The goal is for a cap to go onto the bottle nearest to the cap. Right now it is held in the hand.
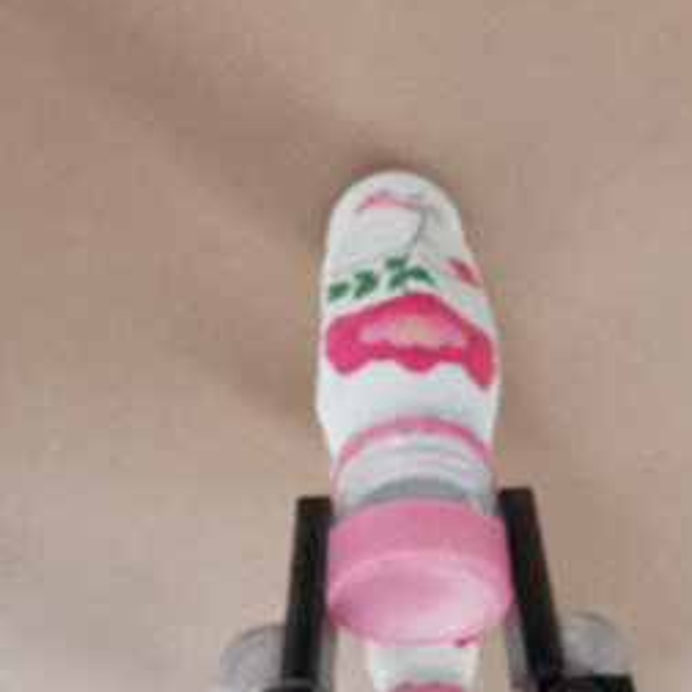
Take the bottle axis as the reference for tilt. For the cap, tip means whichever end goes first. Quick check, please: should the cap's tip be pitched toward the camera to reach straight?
No
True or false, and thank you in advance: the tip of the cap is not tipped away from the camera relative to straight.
True
